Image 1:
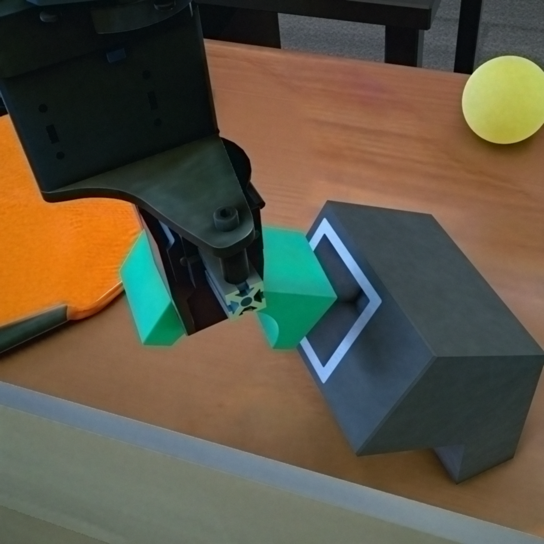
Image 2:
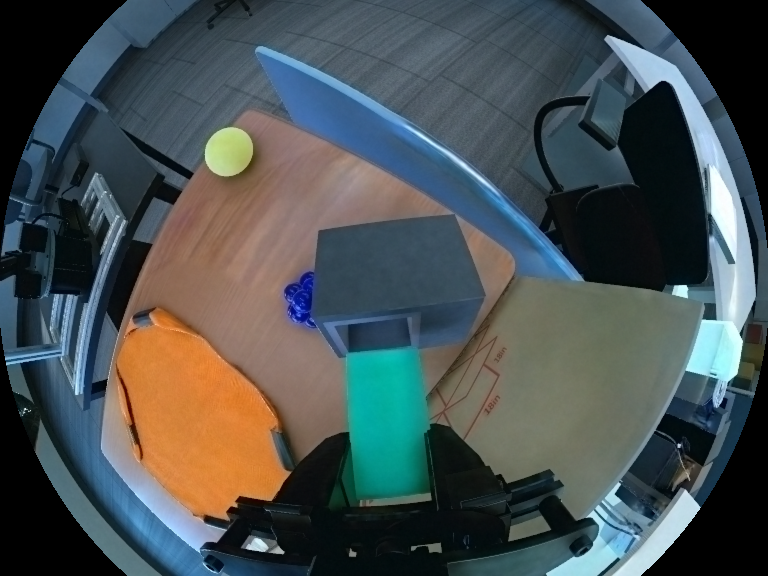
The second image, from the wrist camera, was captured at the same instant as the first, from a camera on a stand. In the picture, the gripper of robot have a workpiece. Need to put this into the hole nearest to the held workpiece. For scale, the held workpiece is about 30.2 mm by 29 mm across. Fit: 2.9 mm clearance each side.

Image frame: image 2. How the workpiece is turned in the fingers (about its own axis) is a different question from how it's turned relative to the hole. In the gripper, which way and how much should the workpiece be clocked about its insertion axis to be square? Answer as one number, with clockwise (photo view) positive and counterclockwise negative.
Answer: -8°
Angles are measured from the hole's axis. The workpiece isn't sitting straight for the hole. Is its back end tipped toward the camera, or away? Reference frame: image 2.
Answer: Toward
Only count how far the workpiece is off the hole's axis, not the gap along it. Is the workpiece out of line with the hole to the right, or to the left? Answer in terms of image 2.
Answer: right
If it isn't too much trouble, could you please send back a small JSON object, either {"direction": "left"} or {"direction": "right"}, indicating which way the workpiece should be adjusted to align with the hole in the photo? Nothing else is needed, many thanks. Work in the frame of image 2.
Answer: {"direction": "left"}
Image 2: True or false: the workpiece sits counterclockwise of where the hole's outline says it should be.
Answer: False.
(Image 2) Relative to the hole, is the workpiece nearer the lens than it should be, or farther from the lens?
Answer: Nearer
